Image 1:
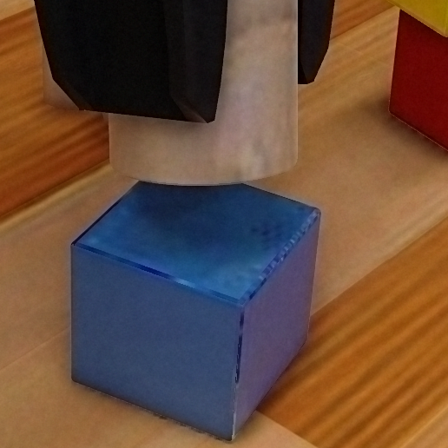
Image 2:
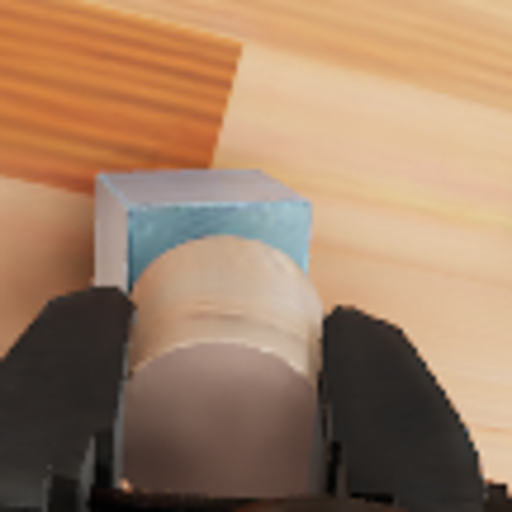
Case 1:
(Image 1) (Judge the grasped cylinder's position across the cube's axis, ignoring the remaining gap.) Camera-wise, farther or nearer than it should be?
Farther
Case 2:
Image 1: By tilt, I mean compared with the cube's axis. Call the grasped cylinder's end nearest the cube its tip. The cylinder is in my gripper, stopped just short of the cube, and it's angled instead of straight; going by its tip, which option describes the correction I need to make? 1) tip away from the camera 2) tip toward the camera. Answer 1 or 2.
1
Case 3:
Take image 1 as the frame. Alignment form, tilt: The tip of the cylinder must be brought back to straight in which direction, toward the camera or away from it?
The tip must be brought back 20° away from the camera.
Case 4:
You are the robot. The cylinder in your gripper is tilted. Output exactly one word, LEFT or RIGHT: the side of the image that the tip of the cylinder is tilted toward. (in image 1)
RIGHT
